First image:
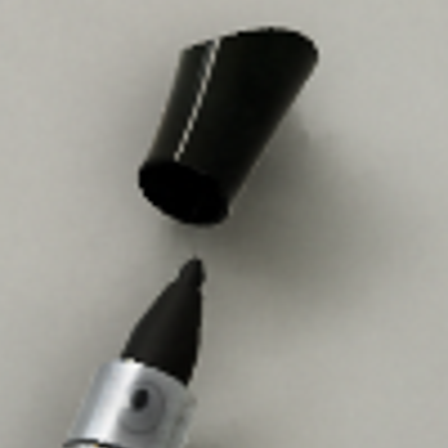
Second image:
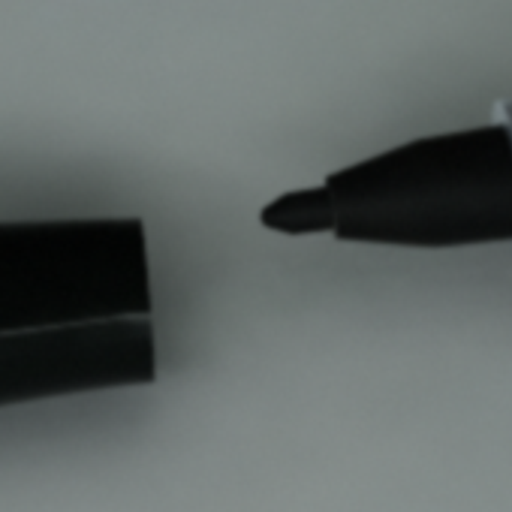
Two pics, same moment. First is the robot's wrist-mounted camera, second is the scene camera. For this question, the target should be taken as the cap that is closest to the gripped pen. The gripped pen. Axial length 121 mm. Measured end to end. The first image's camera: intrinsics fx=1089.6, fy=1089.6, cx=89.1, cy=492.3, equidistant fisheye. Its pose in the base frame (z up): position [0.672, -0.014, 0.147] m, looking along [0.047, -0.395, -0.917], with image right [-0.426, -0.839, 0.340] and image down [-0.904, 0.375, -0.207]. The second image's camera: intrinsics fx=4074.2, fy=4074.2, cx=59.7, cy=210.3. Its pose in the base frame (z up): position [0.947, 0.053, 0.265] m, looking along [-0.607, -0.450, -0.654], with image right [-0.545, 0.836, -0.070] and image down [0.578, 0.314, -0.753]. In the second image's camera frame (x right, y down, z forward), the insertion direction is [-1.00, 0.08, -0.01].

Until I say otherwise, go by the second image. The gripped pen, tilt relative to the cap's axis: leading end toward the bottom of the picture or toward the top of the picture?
Down
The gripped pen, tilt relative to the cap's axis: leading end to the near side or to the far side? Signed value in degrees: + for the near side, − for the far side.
3
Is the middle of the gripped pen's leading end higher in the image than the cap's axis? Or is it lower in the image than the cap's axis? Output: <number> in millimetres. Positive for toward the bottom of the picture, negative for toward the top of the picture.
-6.9
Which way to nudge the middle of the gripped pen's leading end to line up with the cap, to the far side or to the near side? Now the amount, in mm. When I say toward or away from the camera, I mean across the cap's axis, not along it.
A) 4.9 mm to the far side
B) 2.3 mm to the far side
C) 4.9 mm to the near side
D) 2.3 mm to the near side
D
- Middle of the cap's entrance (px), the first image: (182, 192)
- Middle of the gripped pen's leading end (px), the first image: (198, 258)
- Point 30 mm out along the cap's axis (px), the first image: (101, 341)
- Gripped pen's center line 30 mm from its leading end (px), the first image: (131, 429)
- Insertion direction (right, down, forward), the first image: [0.43, -0.84, 0.33]
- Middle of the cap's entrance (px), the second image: (147, 300)
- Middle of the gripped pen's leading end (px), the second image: (259, 218)
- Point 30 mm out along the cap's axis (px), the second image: (467, 275)
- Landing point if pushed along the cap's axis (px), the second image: (141, 227)
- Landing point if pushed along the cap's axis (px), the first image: (225, 205)
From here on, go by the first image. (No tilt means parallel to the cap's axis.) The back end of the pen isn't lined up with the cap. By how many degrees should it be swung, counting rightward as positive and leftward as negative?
-5°
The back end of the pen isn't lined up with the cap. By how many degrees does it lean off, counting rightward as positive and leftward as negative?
+5°
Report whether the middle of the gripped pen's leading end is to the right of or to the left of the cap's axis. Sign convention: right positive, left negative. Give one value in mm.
6.8
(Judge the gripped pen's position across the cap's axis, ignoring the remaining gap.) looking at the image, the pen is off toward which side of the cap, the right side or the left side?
the right side
